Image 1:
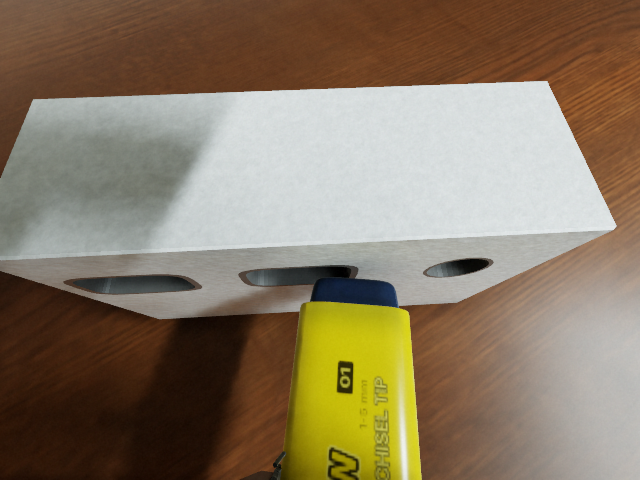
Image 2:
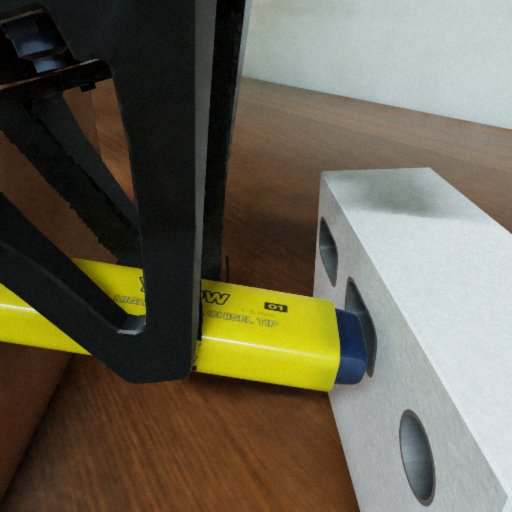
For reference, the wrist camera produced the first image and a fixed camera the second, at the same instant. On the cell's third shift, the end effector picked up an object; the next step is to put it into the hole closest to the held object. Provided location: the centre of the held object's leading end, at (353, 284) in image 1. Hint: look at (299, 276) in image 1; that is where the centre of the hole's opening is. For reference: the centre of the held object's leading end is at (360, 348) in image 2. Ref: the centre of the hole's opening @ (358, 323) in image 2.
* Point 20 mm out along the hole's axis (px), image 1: (302, 362)
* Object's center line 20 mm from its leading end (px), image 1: (351, 374)
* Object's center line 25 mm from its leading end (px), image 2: (256, 331)
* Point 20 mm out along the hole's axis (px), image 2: (283, 327)
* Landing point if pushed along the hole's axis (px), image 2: (374, 347)
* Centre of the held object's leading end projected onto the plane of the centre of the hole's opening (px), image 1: (352, 270)
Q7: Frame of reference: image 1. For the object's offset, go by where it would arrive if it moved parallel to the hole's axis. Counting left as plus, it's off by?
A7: -13.1 mm
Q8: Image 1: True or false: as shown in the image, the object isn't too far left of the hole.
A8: True
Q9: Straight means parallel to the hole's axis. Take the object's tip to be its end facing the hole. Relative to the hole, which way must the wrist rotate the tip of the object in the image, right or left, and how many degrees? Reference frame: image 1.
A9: Left, 7.5 degrees
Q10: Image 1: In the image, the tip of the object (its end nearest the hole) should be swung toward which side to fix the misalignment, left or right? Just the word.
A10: left
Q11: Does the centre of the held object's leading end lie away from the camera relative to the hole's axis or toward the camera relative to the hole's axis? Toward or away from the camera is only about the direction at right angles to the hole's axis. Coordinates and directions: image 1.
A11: Toward
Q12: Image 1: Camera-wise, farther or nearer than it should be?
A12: Nearer
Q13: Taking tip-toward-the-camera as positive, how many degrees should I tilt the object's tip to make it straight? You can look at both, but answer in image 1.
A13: 9.3 degrees
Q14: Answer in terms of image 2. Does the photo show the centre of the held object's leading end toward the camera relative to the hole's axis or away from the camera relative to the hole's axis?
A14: Toward
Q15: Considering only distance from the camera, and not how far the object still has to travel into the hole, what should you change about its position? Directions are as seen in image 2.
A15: Move it farther from the camera
